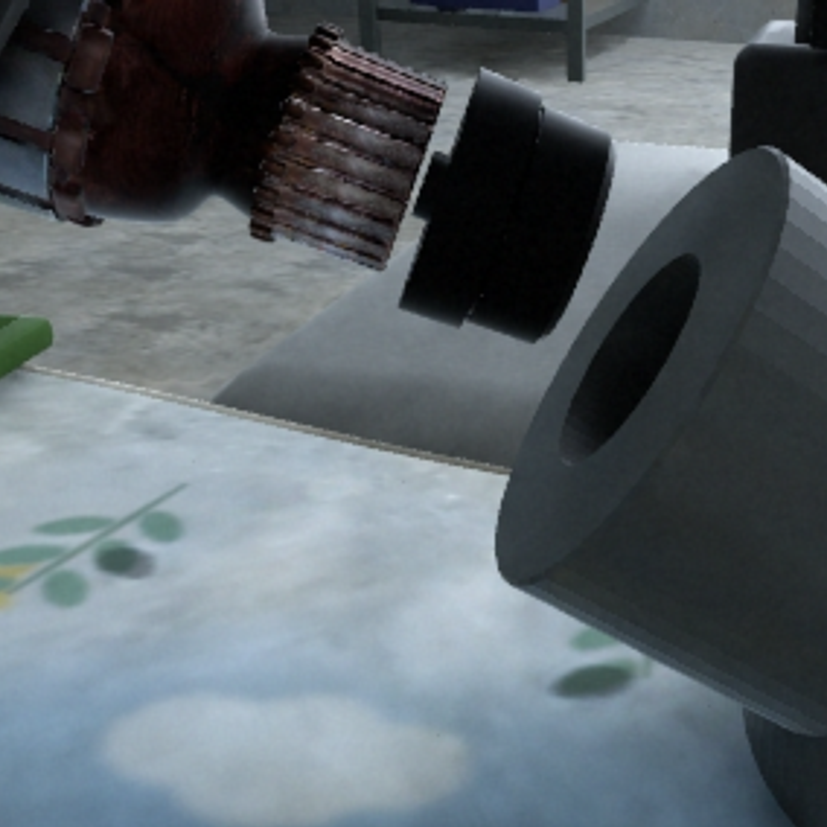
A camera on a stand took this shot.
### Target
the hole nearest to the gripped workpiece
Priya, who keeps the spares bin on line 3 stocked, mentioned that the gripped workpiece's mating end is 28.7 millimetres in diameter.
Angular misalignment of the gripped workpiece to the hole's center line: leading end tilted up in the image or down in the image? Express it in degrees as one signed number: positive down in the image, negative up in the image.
-12.2
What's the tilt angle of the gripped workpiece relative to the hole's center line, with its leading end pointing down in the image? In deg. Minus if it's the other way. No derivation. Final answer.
-12.2
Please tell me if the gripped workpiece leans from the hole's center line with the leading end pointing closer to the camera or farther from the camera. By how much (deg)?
Closer, 2.7°
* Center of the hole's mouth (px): (627, 357)
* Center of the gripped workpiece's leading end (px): (578, 242)
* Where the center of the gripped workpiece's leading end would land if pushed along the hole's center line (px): (663, 297)
